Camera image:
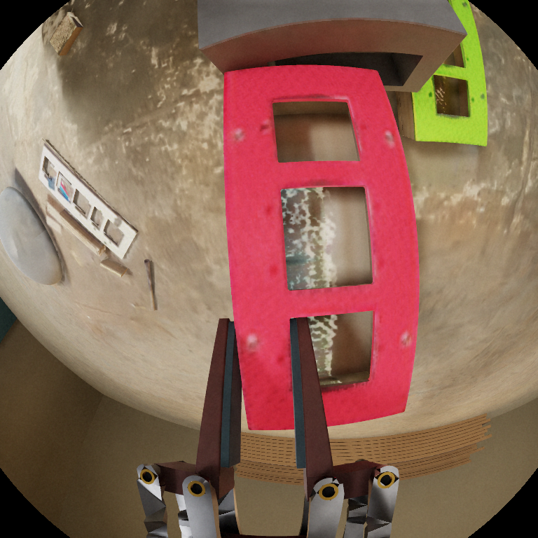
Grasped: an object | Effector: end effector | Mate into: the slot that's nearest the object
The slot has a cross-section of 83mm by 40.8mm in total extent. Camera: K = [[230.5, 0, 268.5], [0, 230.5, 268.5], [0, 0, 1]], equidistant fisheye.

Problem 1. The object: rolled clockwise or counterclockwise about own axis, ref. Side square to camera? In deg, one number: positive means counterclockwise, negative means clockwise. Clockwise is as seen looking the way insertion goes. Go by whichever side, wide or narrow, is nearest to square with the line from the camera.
-10
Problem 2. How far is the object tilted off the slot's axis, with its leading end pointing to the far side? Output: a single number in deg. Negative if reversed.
12
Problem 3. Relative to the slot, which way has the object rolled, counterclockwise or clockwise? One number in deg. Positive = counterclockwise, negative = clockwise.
-11
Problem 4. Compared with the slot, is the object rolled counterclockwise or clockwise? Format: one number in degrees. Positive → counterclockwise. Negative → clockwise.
-11
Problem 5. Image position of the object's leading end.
[301, 87]
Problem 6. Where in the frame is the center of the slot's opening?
[346, 71]
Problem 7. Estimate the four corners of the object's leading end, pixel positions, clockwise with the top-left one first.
[224, 72], [377, 70], [359, 107], [237, 111]
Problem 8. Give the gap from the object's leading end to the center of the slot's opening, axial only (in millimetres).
6.6
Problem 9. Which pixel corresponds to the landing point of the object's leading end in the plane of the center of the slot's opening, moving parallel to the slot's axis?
[299, 78]
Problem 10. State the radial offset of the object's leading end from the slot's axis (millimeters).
27.7
